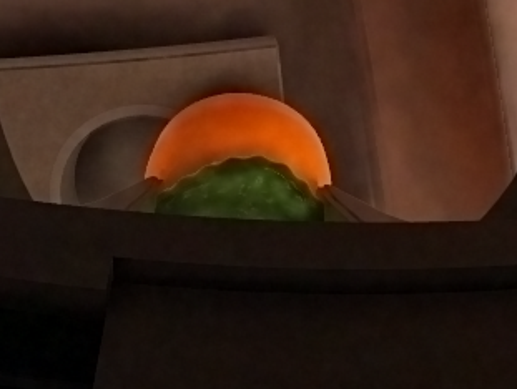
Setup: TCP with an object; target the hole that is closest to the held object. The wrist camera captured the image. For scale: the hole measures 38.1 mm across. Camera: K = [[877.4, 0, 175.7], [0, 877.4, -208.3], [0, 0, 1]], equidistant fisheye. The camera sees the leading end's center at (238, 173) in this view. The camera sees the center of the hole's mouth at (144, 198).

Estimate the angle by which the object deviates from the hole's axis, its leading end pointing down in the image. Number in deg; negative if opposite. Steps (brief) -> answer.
Leading end at (238, 173)
20 mm back along its center line: (236, 205)
If it were straight, that would be at (237, 195)
The difference has a component of 10.4 px down in the image
At about 4.99 px/mm, that's 10.4 / 4.99 = 2.1 mm
Its rear end leans asin(2.1 / 20) = 6° that way, so its leading end points up in the image
=> -6
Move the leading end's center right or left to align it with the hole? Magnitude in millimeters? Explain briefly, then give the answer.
Leading end at (238, 173), hole at (144, 198)
Gap along the axis ≈ 7.0 mm
Pushed straight in, it lands at (239, 167)
Its miss has a component of 94.7 px right
Scale that way ≈ 4.57 px/mm
Offset = 94.7 / 4.57 = 20.7 mm
=> left, 20.7 mm
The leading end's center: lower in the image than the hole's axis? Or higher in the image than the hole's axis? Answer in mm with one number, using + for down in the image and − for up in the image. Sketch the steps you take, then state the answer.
Leading end at (238, 173), hole at (144, 198)
Gap along the axis ≈ 7.0 mm
Pushed straight in, it lands at (239, 167)
Its miss has a component of 32.1 px up in the image
Scale that way ≈ 4.32 px/mm
Offset = 32.1 / 4.32 = 7.4 mm
=> -7.4
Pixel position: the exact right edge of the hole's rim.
(231, 199)
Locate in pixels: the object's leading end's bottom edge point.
(238, 252)
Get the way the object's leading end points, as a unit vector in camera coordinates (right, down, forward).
[0.09, 0.12, 0.99]
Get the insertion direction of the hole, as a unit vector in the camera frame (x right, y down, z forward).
[0.08, 0.22, 0.97]
